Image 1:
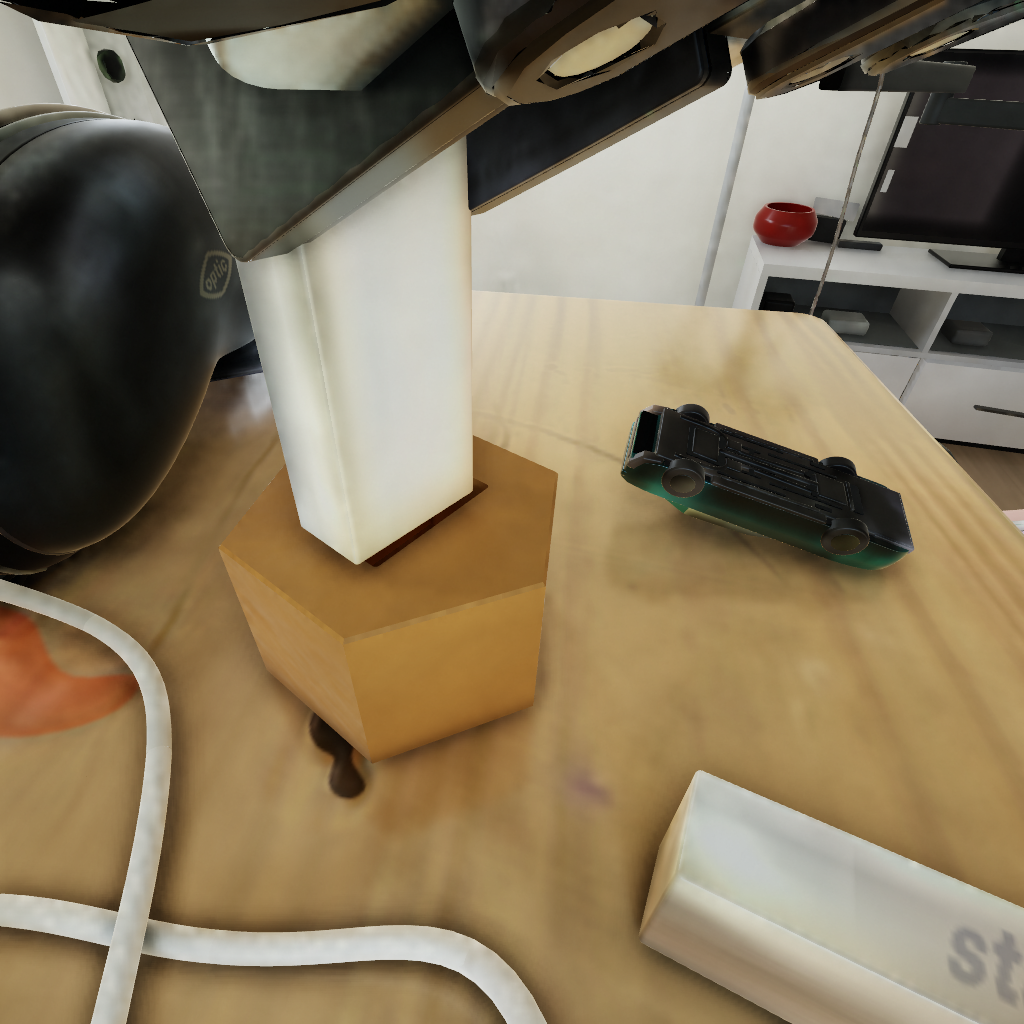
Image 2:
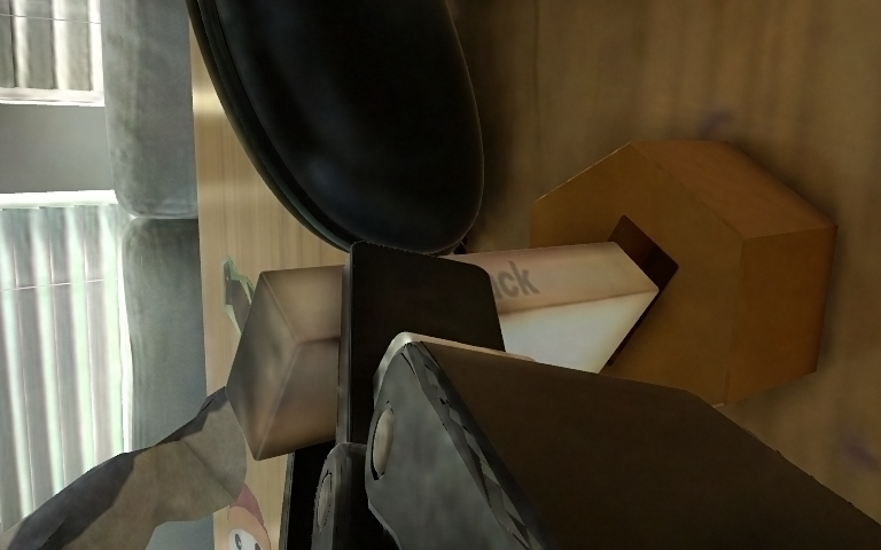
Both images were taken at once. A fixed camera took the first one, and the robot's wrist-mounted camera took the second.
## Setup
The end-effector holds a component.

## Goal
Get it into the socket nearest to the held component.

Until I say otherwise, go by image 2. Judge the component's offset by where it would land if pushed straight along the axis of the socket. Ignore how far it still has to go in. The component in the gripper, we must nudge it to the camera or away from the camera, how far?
To the camera, 2.3 mm.
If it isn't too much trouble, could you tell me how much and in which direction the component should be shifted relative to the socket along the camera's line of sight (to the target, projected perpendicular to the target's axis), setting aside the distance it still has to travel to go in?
2.3 mm toward the camera
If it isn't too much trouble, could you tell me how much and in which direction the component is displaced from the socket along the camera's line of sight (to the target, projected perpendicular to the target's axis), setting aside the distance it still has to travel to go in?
2.3 mm away from the camera
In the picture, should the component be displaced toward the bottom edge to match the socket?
No
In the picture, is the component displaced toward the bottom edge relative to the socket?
Yes
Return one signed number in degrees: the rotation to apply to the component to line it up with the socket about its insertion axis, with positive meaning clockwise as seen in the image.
-2
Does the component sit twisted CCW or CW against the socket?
It sits twisted 2° CW.
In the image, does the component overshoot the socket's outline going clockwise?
Yes.
